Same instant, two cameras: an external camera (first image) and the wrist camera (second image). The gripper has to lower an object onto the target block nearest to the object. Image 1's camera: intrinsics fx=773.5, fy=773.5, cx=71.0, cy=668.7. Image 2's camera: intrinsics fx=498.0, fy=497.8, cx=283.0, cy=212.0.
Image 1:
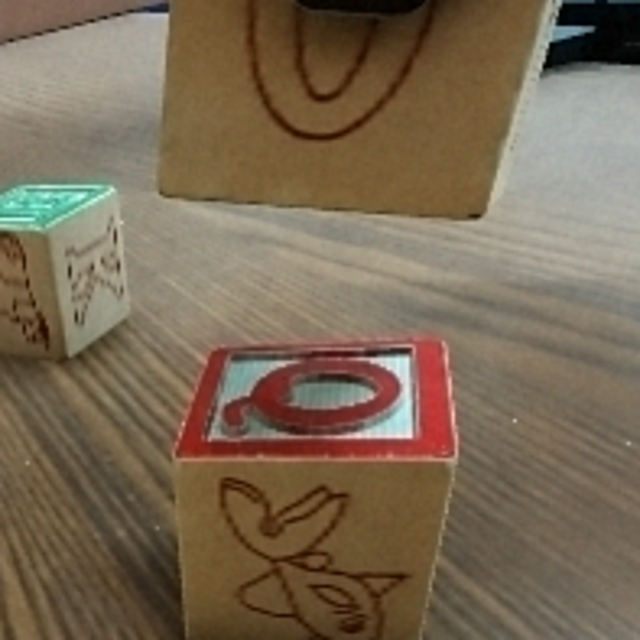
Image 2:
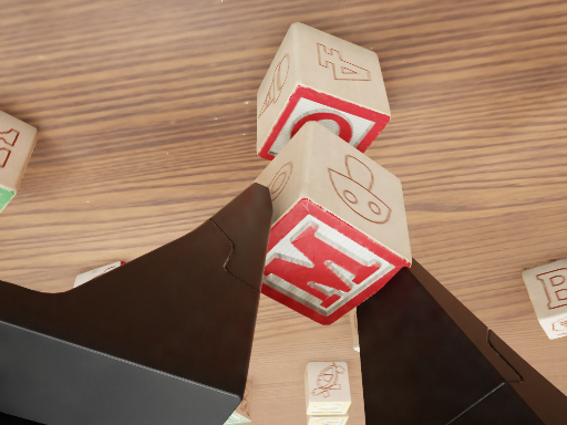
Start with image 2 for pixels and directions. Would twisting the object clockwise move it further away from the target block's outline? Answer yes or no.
Yes
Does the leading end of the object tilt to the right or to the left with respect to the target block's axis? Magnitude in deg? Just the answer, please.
5 degrees right
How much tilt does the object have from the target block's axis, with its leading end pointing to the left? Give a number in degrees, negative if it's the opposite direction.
-5
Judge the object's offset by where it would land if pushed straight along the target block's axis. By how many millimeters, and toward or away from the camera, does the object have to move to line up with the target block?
2.1 mm away from the camera.
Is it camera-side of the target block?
Yes.
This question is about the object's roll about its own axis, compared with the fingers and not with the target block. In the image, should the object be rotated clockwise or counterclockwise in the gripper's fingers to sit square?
counterclockwise
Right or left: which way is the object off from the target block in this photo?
It's off to the left.
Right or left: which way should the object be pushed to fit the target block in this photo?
It should be pushed to the right.
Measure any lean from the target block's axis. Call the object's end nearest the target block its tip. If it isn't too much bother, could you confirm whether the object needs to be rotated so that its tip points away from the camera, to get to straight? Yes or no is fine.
No
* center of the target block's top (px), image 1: (315, 392)
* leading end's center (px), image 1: (338, 198)
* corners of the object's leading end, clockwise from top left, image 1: (150, 197), (242, 182), (502, 198), (482, 222)
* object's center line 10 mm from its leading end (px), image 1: (362, 77)
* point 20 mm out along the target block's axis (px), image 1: (327, 206)
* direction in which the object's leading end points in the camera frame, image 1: [-0.03, 0.81, 0.58]
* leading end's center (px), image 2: (320, 186)
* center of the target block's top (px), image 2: (321, 138)
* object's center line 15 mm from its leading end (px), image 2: (318, 224)
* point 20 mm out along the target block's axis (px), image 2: (327, 190)
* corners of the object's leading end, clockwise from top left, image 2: (310, 115), (403, 180), (329, 243), (243, 192)
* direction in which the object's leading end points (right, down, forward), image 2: [0.09, -0.65, 0.75]
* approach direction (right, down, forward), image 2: [-0.02, -0.80, 0.61]
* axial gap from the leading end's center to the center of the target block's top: 20.0 mm
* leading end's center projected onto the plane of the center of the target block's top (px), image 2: (316, 133)
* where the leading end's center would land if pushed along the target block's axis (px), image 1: (325, 383)
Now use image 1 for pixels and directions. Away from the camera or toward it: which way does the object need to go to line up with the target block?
toward
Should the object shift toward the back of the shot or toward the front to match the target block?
Toward the front
